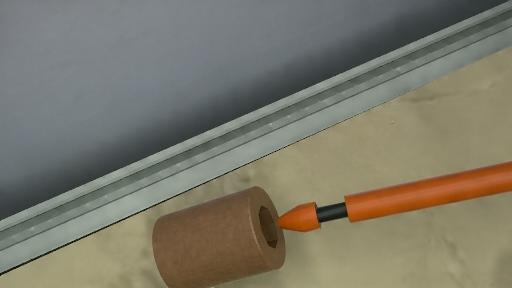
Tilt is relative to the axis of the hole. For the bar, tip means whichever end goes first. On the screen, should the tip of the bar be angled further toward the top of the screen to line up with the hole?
No
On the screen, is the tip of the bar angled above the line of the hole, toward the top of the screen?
Yes
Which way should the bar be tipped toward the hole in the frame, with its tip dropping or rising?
dropping
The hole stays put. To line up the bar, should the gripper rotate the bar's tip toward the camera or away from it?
Rotate the tip 8° away from the camera.
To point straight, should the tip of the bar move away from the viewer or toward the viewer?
away
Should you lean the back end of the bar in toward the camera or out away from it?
toward
